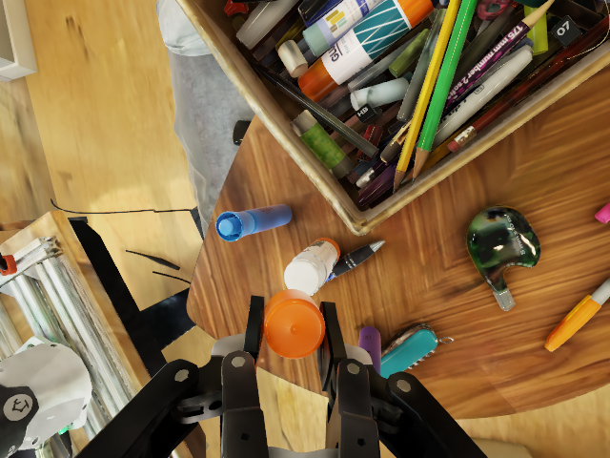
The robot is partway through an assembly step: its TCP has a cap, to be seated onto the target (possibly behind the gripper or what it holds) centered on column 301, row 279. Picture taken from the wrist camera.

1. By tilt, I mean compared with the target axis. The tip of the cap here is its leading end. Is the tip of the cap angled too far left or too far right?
Too far left
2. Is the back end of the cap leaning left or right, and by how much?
Right, 19°
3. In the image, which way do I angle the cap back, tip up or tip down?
Tip up
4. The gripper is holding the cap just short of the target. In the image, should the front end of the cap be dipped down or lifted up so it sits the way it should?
up
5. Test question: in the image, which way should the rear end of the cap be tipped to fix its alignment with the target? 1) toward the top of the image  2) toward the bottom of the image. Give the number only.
2
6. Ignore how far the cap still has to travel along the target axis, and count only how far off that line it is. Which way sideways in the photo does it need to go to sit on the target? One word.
left
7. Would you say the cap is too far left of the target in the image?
No
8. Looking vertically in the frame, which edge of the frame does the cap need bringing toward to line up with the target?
The top edge
